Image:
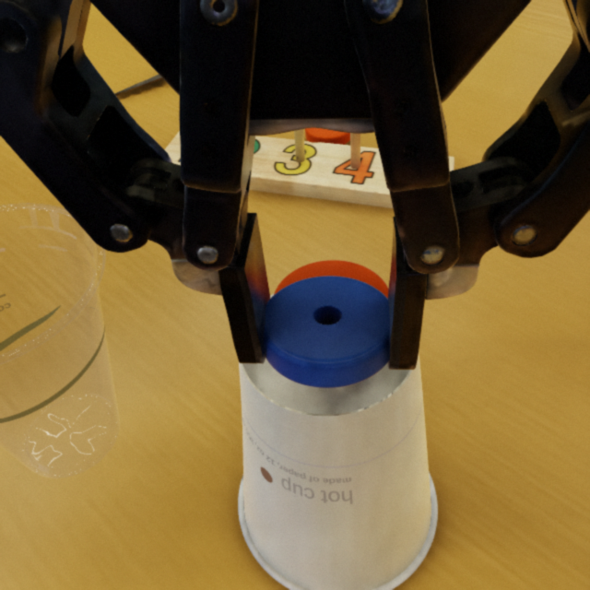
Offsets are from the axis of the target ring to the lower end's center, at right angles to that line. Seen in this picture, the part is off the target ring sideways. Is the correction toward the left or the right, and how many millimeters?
Toward the right, 1 mm

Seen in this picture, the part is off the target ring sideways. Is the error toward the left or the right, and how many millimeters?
Toward the left, 1 mm

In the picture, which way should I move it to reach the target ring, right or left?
right

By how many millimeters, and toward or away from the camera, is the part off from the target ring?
21 mm toward the camera.

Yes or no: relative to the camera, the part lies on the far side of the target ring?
No

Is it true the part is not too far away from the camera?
Yes

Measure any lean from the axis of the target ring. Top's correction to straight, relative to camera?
6° toward the camera.
